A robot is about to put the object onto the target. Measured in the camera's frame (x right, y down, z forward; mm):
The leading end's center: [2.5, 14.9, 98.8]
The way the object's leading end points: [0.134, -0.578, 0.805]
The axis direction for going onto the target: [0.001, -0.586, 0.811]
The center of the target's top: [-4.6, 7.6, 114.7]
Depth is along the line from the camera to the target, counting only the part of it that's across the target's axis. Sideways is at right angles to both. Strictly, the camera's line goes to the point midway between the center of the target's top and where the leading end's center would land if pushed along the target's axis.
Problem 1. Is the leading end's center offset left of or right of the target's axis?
Right

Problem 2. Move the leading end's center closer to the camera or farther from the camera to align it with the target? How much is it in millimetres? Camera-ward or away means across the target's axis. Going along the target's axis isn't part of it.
3.5 mm farther

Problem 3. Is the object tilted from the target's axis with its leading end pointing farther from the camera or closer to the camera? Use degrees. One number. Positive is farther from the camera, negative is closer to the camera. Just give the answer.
0

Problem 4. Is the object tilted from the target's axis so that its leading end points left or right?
Right
